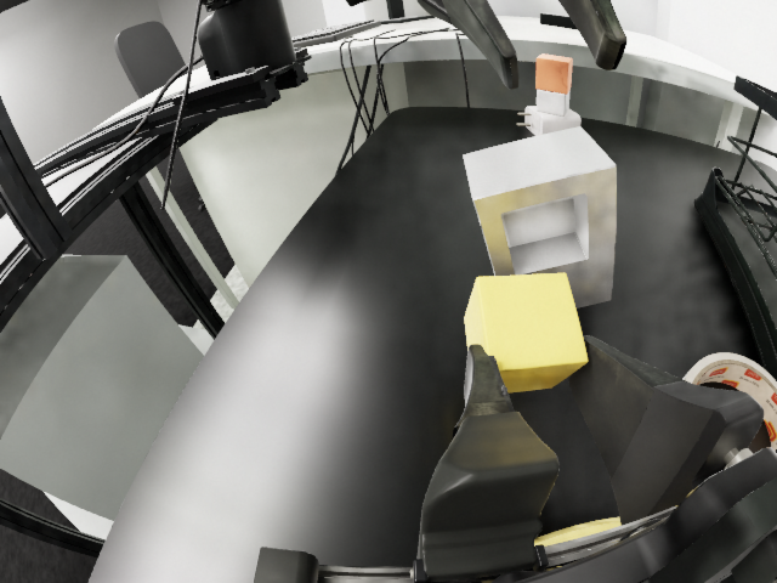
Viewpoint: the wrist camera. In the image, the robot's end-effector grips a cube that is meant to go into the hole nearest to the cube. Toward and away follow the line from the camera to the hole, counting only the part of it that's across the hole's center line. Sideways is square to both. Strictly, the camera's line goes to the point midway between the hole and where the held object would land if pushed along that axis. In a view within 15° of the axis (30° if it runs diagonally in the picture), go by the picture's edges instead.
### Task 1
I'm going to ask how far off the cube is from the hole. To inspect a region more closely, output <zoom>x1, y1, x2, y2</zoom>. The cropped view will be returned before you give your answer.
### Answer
<zoom>370, 100, 640, 370</zoom>
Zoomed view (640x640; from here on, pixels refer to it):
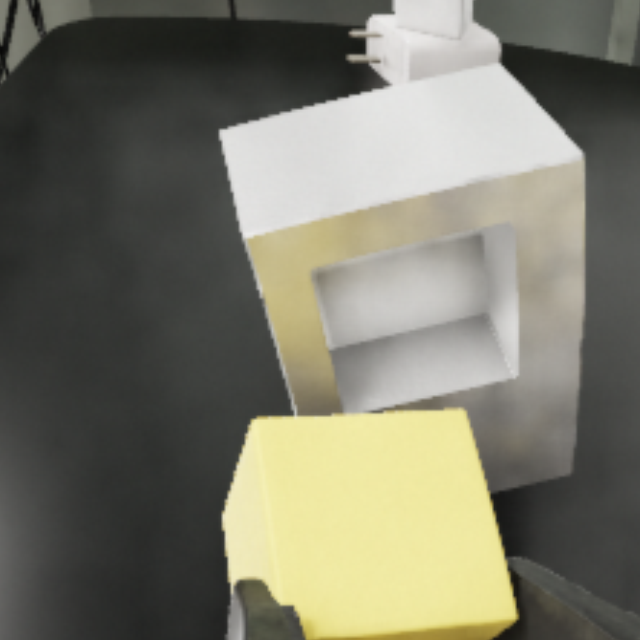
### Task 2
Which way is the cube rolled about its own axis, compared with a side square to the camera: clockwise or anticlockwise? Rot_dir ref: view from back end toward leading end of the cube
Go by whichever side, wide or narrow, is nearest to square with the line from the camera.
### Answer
clockwise
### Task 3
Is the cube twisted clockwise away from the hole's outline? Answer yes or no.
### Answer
Yes
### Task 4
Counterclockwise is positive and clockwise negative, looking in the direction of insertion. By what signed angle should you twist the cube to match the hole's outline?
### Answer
+20°
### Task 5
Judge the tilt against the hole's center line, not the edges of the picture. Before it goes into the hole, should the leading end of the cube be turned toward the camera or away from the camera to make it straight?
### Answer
away
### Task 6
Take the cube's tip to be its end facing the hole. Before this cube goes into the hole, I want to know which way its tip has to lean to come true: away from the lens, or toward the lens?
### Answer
Away from the lens
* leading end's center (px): [336, 464]
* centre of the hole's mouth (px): [424, 325]
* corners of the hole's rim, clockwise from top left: [308, 268], [514, 220], [519, 376], [342, 417]
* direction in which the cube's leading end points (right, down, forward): [-0.03, -0.88, 0.48]
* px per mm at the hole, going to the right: 5.3
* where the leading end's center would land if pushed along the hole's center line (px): [313, 362]
